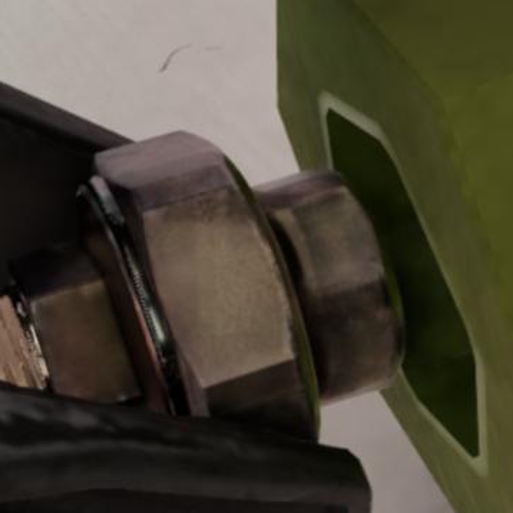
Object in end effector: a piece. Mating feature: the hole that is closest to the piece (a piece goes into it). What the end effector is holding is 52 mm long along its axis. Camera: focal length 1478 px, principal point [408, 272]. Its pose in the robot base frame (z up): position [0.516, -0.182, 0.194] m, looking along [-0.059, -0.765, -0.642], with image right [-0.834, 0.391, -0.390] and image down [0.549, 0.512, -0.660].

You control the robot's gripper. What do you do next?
Tilt the piece's tail end 3.8 degrees toward the bottom of the picture and 5.0 degrees further from the camera, pivoting on its leading end. Move the piece 2.8 mm toward the bottom of the picture and 2.9 mm further from the camera. Then push it straight in.
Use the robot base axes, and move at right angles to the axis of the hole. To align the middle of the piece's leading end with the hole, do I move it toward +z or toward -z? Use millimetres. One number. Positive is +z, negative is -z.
-3.9
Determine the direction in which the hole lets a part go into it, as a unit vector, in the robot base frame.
[-0.97, 0.00, -0.26]
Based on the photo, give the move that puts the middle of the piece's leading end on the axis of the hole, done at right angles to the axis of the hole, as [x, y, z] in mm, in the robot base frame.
[1.0, -0.6, -3.9]
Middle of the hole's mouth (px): [400, 281]
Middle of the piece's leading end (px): [362, 271]
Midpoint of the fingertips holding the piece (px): [273, 297]
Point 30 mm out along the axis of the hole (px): [164, 376]
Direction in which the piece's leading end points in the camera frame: [0.91, -0.29, 0.30]
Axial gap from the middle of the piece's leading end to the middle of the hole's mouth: 4.4 mm
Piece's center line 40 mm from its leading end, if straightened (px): [33, 402]
